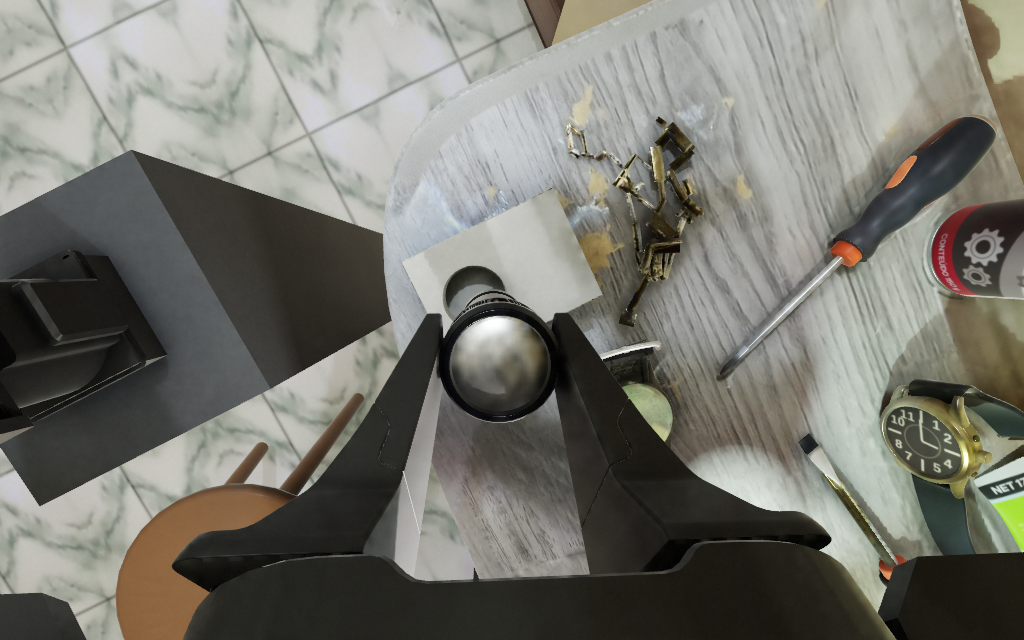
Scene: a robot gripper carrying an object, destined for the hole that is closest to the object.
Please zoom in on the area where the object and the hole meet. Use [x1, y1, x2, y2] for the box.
[370, 220, 570, 420]
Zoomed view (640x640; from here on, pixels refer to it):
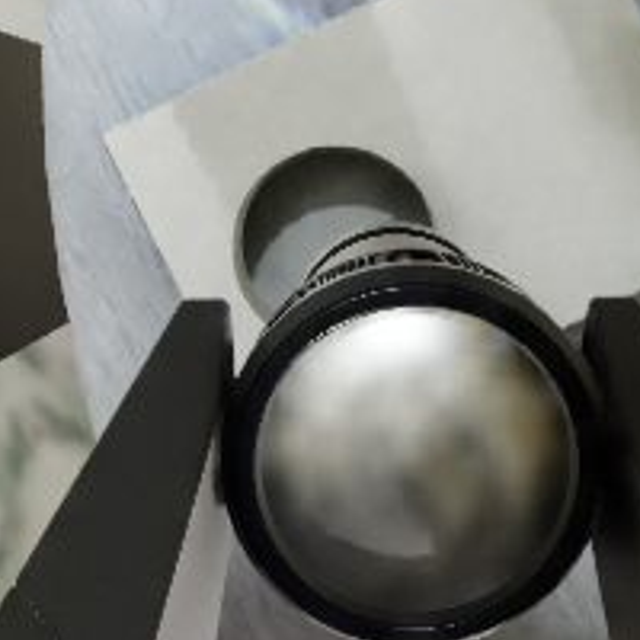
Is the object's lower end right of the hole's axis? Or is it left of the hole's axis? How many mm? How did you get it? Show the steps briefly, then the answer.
Leading end at (393, 317), hole at (335, 249)
Gap along the axis ≈ 2.9 mm
Pushed straight in, it lands at (393, 315)
Its miss has a component of 57.0 px right
Scale that way ≈ 6.95 px/mm
Offset = 57.0 / 6.95 = 8.2 mm
Answer: Right, 8.2 mm
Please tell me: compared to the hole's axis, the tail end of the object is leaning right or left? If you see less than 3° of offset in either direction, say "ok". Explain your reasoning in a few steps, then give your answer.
Leading end at (393, 317)
50 mm back along its center line: (401, 368)
If it were straight, that would be at (400, 363)
The difference has a component of 1.1 px right
At about 8.95 px/mm, that's 1.1 / 8.95 = 0.1 mm
Its tail end leans asin(0.1 / 50) = 0° that way
Answer: ok
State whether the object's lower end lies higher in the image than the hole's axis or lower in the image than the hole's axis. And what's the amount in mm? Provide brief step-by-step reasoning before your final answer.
Leading end at (393, 317), hole at (335, 249)
Gap along the axis ≈ 2.9 mm
Pushed straight in, it lands at (393, 315)
Its miss has a component of 66.8 px down in the image
Scale that way ≈ 6.92 px/mm
Offset = 66.8 / 6.92 = 9.7 mm
Answer: Lower, 9.7 mm
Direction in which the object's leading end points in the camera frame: [-0.06, -0.11, 0.99]
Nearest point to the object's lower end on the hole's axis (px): (335, 250)
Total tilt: 1°
